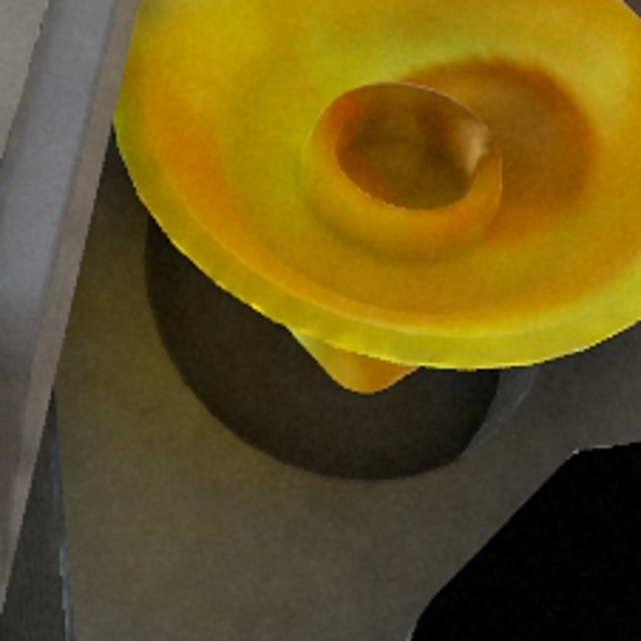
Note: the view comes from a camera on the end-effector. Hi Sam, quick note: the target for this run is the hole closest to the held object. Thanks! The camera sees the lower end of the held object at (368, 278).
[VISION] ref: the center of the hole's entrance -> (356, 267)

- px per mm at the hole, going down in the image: 13.6
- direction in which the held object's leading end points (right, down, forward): [-0.22, 0.71, 0.67]
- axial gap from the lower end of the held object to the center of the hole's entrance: 5 mm
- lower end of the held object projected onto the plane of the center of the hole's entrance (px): (349, 301)
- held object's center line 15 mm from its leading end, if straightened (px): (441, 195)
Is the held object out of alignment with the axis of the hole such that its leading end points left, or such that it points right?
right
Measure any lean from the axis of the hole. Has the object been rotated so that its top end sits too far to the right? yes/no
no
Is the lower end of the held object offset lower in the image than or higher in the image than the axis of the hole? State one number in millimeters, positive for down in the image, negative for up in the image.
+3
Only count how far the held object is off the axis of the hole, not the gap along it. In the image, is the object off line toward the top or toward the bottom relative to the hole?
Toward the bottom
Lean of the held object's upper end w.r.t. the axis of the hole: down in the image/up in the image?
up
